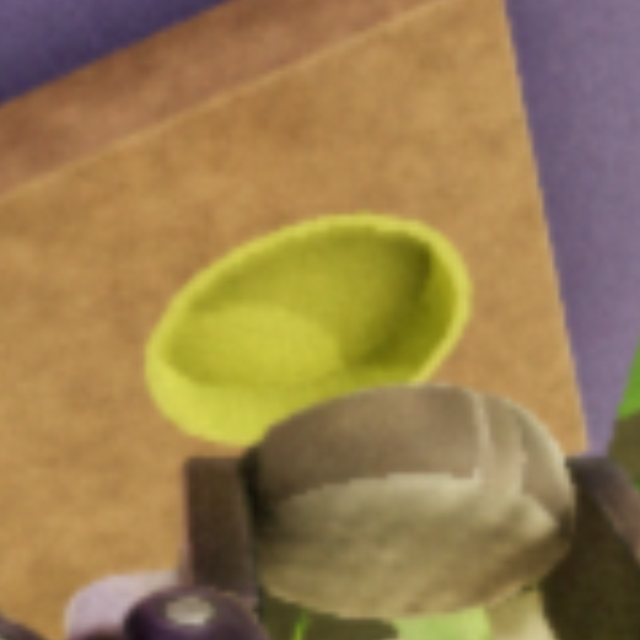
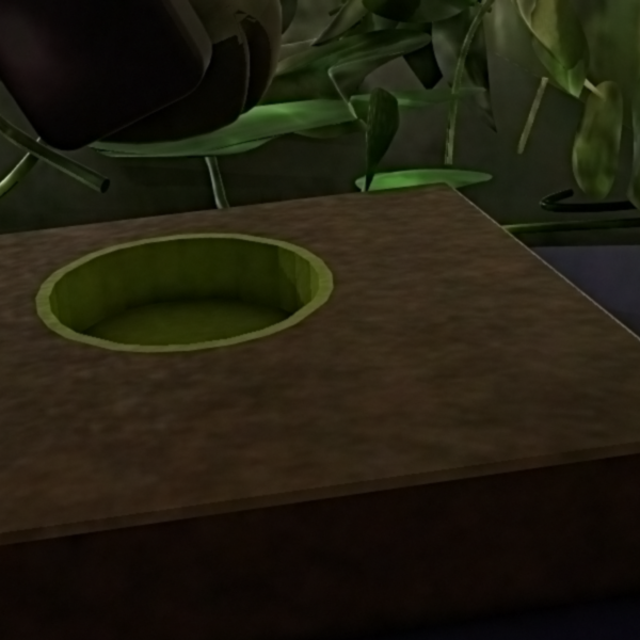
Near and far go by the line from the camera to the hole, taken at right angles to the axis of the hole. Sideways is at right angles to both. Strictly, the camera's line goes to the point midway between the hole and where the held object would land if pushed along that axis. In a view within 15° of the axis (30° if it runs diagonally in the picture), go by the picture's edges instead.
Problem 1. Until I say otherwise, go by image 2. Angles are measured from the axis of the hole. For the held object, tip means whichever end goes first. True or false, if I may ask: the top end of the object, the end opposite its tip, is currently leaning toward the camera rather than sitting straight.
True
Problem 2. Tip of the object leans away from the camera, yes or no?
Yes
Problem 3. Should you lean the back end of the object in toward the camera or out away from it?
away
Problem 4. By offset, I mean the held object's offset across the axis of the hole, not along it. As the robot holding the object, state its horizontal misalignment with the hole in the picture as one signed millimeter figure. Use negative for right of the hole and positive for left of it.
+3.5 mm
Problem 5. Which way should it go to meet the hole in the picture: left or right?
Right
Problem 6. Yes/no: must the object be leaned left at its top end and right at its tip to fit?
yes
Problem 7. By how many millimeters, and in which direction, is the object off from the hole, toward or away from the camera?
3.5 mm away from the camera
